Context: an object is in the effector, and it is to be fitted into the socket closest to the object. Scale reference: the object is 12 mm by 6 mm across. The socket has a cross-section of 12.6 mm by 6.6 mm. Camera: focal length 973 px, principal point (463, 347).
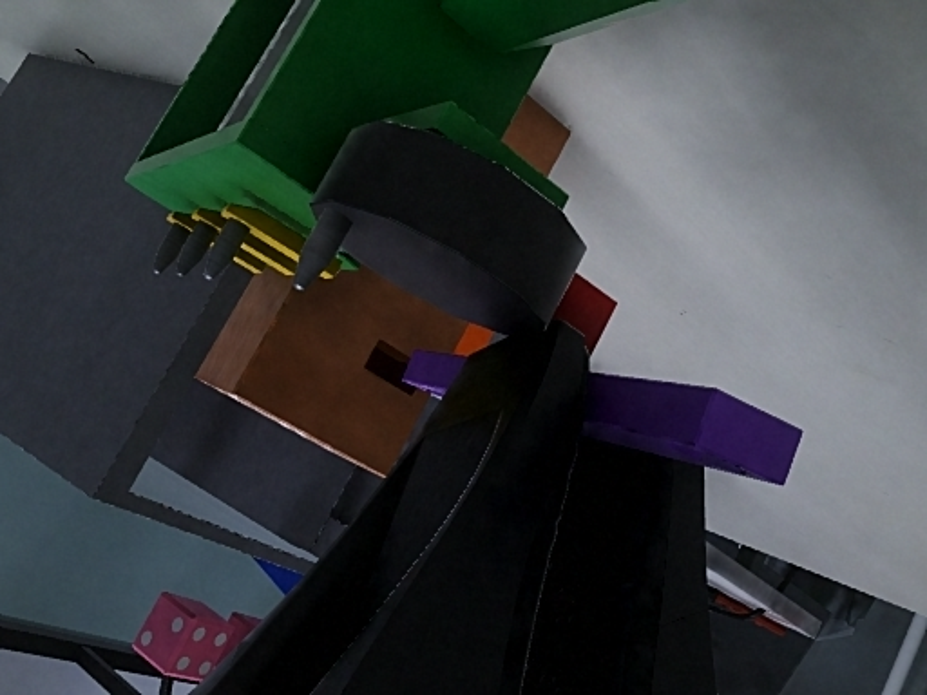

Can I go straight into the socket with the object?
Not yet. Swing the object's rear end 7° away from the viewer, pivoting on its leading end. Turn it 7° clockwise, as seen from its rear end. Move the object 4.0 mm away from the viewer. Then push it straight in.
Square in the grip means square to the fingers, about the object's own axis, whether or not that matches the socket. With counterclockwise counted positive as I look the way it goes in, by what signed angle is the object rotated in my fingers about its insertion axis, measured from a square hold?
8°
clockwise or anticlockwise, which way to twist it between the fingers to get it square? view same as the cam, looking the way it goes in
clockwise
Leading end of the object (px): (436, 377)
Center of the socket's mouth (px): (395, 367)
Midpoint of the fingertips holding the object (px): (572, 394)
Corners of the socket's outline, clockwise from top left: (379, 338), (427, 368), (411, 396), (363, 367)
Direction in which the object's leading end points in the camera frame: [-0.39, -0.04, 0.92]
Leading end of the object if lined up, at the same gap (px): (455, 383)
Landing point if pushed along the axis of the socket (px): (378, 362)
